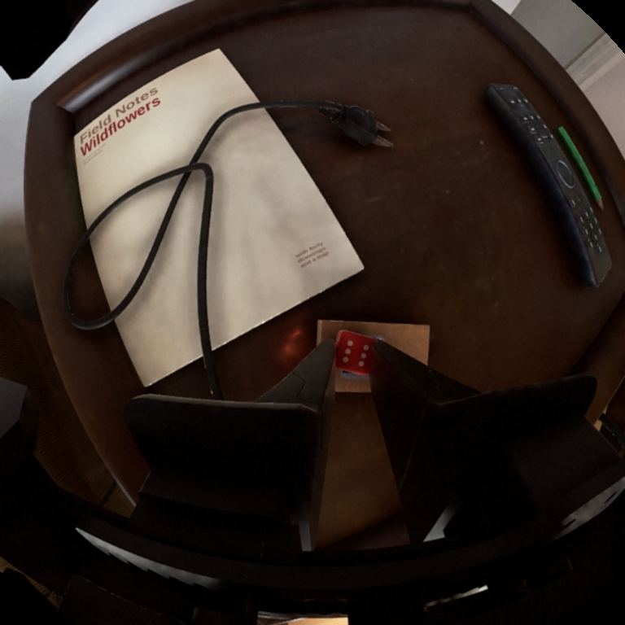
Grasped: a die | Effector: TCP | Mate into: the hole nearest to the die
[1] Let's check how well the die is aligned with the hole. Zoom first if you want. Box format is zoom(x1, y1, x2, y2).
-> zoom(280, 280, 400, 400)
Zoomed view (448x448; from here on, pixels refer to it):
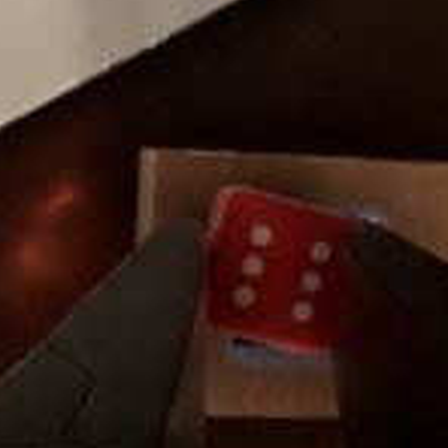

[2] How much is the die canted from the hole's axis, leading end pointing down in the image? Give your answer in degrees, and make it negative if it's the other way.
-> 1

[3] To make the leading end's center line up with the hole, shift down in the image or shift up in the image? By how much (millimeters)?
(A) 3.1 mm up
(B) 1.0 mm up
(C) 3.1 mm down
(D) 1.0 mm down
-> C

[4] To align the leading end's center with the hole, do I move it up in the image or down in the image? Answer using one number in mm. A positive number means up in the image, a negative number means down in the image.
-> -3.1

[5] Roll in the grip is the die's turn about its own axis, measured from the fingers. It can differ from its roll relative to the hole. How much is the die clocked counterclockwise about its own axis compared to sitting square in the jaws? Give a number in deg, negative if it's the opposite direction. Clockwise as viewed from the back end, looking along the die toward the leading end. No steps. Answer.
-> -17

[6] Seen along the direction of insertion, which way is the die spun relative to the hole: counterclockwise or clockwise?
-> It's spun clockwise.

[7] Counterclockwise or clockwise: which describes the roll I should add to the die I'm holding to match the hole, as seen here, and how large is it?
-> Counterclockwise, 13°.

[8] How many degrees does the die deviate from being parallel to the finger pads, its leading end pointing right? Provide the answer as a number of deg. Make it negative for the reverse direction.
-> -2

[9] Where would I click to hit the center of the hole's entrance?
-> [307, 287]

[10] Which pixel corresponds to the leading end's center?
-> [261, 262]

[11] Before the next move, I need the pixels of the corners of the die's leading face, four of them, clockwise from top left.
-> [218, 182], [339, 217], [303, 339], [182, 307]

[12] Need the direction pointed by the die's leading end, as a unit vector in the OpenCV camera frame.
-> [-0.01, 0.05, 1.00]

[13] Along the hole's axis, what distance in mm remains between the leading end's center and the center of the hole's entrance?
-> 1.3 mm

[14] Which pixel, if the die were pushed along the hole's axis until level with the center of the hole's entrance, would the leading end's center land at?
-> [259, 261]

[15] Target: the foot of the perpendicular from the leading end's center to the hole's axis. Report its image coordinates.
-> [310, 289]
